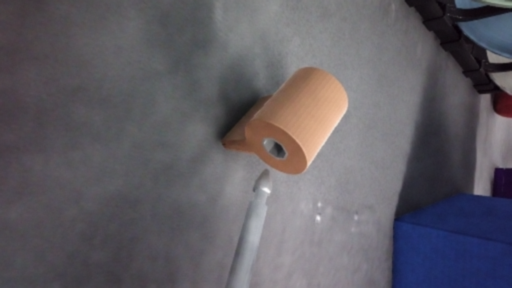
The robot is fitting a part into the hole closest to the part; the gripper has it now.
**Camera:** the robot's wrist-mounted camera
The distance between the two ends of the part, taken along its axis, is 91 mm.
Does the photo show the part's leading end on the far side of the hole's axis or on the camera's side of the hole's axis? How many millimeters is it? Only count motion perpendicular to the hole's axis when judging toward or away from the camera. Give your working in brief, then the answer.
Leading end at (266, 170), hole at (274, 148)
Gap along the axis ≈ 10.0 mm
Pushed straight in, it lands at (279, 154)
Its miss has a component of 1.0 px away from the camera
Scale that way ≈ 1.18 px/mm
Offset = 1.0 / 1.18 = 0.8 mm
Final answer: Far side, 0.8 mm
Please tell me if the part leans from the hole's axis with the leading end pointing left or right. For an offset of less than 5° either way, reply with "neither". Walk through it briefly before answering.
Leading end at (266, 170)
30 mm back along its center line: (249, 236)
If it were straight, that would be at (221, 228)
The difference has a component of 25.7 px right
At about 2.83 px/mm, that's 25.7 / 2.83 = 9.1 mm
Its back end leans asin(9.1 / 30) = 18° that way, so its leading end points left
Final answer: Left
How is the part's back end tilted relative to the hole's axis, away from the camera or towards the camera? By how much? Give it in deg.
Towards, 15°
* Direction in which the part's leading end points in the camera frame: [0.22, -0.70, 0.68]
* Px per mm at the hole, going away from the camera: 1.2
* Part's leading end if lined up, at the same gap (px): (261, 165)
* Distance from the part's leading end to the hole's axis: 3.2 mm
